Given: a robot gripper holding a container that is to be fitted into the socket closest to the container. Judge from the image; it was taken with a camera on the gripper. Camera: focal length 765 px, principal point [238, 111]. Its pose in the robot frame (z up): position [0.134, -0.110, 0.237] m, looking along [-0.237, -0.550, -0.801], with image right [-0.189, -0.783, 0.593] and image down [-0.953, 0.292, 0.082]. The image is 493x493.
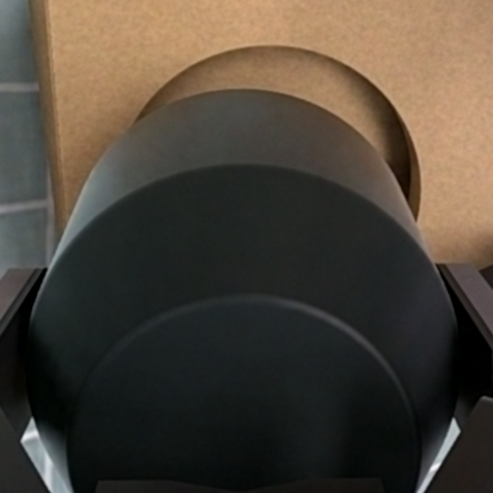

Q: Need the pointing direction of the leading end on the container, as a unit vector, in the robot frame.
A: [-0.02, -0.60, -0.80]
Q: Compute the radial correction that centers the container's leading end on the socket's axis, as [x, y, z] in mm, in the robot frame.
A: [3.4, -6.2, 4.7]
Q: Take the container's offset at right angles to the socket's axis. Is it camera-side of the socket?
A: No.
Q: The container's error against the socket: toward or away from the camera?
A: Away
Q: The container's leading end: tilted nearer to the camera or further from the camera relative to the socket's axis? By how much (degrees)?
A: Further, 1°
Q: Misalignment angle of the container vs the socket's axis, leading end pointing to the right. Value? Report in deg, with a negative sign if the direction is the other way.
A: 0
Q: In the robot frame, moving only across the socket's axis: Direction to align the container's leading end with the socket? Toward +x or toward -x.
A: +x
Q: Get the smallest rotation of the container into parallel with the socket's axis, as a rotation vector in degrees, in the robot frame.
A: [0, -1, 1]
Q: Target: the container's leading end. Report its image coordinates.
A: [241, 256]
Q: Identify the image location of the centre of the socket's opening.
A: [268, 196]
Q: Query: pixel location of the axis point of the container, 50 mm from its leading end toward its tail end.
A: [243, 381]
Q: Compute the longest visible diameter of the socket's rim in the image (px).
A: 306 px
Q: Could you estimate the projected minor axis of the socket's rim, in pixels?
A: 287 px
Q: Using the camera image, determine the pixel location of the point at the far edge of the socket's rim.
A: [275, 333]
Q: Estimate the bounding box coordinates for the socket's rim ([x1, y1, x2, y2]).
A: [115, 45, 421, 333]
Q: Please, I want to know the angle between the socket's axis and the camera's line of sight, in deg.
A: 20°
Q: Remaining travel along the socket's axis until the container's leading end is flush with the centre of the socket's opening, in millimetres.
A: 25.3 mm
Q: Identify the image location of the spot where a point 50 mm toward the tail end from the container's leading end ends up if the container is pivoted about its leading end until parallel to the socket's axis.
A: [243, 387]
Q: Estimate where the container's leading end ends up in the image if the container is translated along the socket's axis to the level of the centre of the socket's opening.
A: [241, 214]
